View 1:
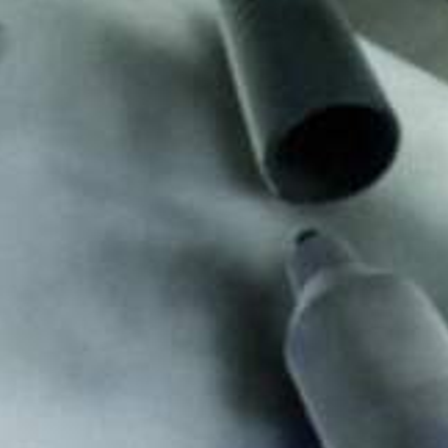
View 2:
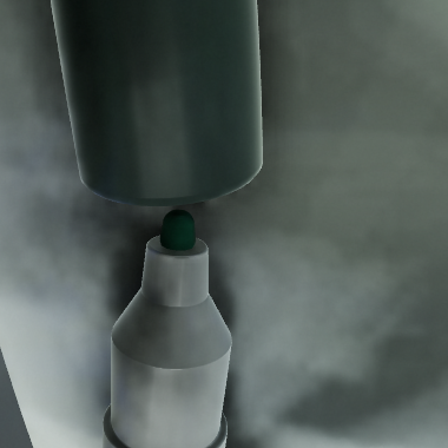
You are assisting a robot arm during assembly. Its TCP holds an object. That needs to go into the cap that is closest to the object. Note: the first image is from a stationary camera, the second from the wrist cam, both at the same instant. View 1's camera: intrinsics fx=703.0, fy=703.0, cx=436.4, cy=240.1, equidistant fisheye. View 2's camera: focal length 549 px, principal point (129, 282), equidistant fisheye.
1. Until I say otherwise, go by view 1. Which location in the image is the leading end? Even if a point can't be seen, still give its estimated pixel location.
(306, 236)
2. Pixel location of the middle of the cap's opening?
(335, 155)
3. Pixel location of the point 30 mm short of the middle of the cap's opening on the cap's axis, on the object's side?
(425, 369)
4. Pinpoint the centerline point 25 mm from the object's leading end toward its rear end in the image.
(395, 401)
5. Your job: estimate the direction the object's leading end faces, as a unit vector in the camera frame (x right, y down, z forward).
[-0.44, -0.59, 0.68]
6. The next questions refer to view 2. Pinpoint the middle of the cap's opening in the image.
(171, 166)
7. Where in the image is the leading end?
(179, 210)
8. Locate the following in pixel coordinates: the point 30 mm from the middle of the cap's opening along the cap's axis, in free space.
(188, 392)
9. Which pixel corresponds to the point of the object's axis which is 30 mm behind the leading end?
(165, 420)
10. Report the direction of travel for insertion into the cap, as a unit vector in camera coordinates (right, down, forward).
[-0.12, -0.82, -0.56]
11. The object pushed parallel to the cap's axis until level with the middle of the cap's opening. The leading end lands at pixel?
(173, 141)
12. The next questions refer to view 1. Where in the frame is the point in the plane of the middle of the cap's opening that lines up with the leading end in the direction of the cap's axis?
(289, 186)
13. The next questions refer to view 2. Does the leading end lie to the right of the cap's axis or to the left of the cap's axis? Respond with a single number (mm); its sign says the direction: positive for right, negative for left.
0
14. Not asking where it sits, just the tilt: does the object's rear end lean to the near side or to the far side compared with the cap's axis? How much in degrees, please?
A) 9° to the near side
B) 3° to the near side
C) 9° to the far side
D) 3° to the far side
A
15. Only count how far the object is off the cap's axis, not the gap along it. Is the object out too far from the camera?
Yes
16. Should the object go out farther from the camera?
No
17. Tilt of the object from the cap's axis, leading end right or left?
right
